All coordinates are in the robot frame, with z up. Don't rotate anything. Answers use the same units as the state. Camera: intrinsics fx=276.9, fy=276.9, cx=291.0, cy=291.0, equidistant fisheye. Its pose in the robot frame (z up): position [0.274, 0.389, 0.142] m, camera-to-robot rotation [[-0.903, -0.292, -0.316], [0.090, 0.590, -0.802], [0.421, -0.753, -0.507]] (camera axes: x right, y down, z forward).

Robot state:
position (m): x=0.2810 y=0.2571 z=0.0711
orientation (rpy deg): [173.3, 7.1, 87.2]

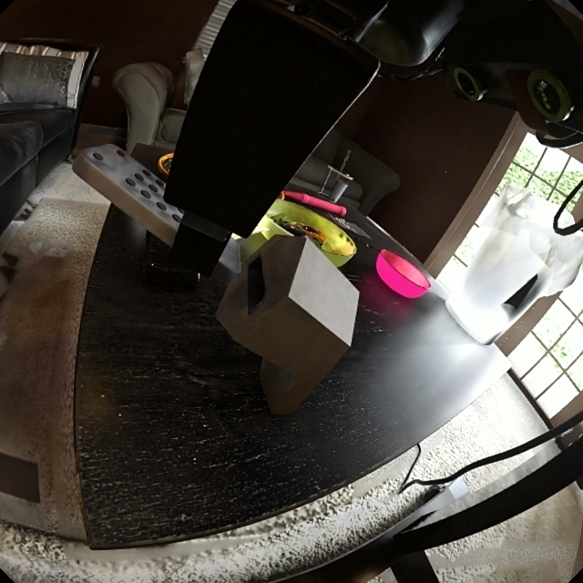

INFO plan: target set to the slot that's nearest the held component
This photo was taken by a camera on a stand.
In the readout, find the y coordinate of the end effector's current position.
0.2571
